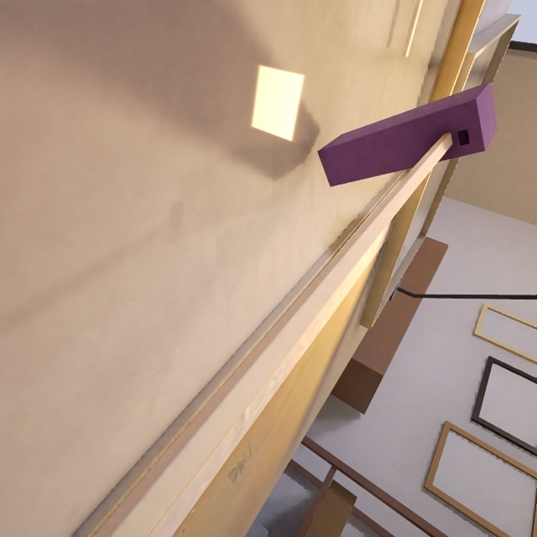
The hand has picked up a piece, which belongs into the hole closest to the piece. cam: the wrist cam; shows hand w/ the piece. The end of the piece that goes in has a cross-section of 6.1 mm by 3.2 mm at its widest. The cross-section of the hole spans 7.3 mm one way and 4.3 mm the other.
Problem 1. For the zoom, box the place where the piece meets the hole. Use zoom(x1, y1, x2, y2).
zoom(390, 90, 490, 190)
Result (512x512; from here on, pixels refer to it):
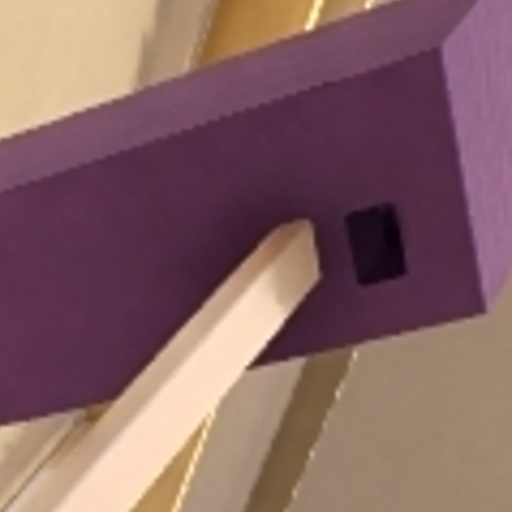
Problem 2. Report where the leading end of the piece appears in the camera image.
x=297, y=253
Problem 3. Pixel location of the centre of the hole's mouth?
x=376, y=244
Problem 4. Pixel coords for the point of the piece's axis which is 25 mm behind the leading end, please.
x=225, y=342
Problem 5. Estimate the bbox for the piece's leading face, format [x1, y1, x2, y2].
[273, 218, 320, 287]
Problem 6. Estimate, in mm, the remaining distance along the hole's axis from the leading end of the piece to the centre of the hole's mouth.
1.4 mm
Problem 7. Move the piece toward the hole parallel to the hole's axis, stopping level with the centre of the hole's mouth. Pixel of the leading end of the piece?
x=301, y=248
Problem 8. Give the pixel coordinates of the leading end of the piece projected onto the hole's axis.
x=372, y=249
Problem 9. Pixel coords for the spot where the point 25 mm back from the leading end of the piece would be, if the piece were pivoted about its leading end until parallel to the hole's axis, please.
x=223, y=345
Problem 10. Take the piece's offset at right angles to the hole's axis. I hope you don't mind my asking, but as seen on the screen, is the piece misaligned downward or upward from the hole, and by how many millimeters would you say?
Downward, 1.8 mm
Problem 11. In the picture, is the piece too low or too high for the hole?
It's too low in the picture.
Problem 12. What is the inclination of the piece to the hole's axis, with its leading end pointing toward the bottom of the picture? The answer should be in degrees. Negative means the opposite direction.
1
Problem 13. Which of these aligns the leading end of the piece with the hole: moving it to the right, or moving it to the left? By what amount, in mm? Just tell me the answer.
6.2 mm right
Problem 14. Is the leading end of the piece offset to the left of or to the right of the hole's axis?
Left
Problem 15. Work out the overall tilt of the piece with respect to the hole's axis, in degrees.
1
